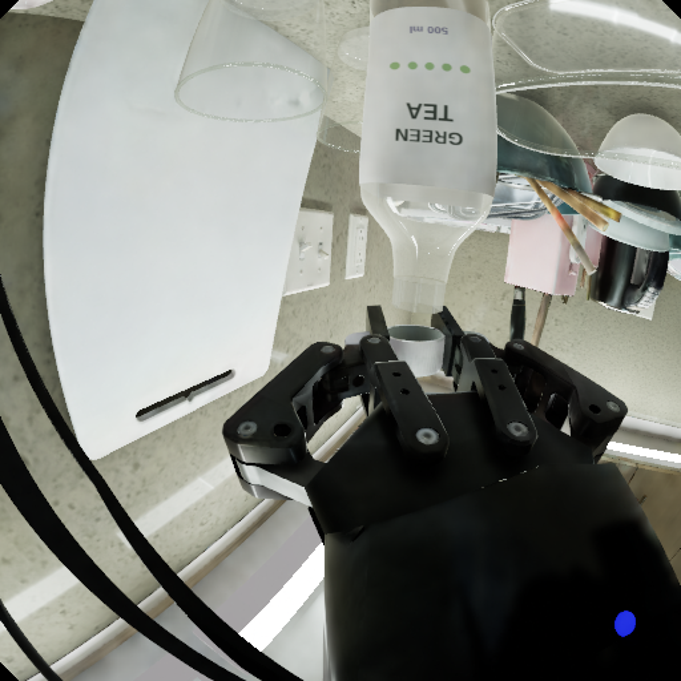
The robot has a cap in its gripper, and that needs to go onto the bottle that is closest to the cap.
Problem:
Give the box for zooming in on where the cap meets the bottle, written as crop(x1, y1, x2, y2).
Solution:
crop(350, 270, 490, 410)
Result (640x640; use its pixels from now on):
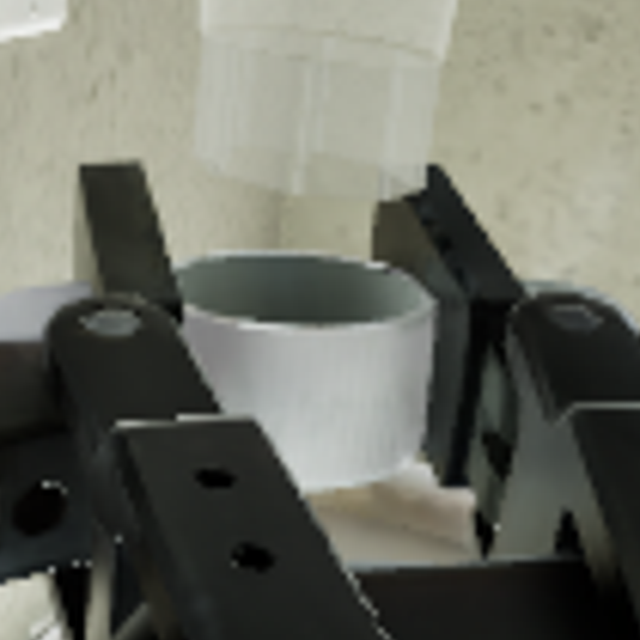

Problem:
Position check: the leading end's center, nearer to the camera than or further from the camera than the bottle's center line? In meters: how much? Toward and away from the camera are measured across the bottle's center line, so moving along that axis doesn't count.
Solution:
Unclear from this view: somewhere between 0.0110 m nearer and 0.0030 m further. I'd look again from closer, or from another side.

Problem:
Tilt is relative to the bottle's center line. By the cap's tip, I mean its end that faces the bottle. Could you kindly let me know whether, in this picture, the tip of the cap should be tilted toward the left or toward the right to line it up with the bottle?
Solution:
The tip should be tilted toward the right.

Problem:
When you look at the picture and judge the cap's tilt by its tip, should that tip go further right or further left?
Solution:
The tip should go further right.

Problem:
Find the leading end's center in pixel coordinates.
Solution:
(292, 287)

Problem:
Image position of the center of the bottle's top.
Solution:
(306, 171)

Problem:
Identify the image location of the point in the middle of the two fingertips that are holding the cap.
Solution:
(255, 235)

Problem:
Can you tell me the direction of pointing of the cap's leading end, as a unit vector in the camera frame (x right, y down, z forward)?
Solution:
[-0.01, -0.95, -0.31]

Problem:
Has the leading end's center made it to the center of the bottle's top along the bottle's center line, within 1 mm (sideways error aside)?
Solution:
no

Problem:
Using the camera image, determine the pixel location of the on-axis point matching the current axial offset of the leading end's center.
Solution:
(293, 270)

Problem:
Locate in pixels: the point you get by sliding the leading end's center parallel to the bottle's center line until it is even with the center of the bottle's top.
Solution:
(306, 183)

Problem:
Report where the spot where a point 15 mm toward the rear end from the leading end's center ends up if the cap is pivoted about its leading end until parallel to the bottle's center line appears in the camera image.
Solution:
(273, 420)
